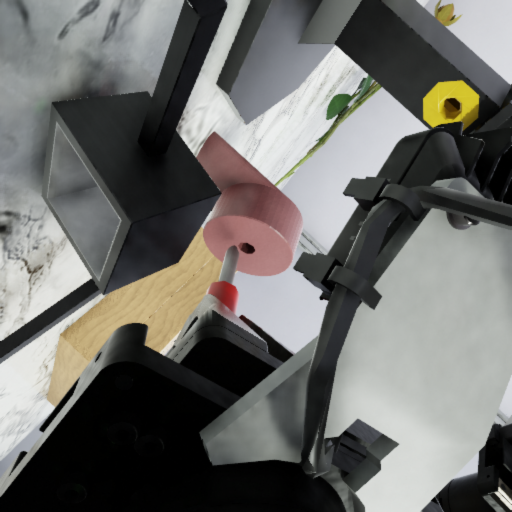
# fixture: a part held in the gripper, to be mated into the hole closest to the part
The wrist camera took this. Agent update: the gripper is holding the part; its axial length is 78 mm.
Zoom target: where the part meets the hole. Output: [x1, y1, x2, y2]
[170, 210, 270, 310]
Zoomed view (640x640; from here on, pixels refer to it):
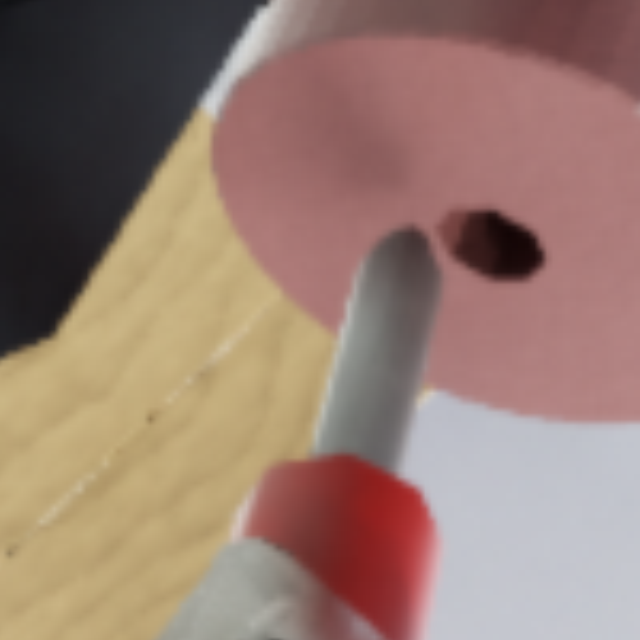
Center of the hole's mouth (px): [490, 244]
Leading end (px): [409, 239]
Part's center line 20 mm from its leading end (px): [373, 389]
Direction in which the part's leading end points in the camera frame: [0.11, -0.63, 0.77]
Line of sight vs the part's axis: 39°
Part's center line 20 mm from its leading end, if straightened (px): [330, 421]
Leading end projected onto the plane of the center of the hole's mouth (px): [427, 199]

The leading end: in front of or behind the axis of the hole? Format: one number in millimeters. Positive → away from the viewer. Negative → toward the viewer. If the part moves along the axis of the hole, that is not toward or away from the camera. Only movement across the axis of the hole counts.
-2.6

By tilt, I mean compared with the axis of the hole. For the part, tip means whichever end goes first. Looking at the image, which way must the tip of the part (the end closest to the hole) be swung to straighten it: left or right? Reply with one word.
right

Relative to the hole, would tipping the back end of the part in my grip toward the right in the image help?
No

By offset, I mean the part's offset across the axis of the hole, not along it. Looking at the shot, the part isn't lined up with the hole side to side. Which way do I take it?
Right

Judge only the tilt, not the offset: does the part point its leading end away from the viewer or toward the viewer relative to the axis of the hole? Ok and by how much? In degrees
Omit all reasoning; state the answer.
17° away
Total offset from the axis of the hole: 7.2 mm
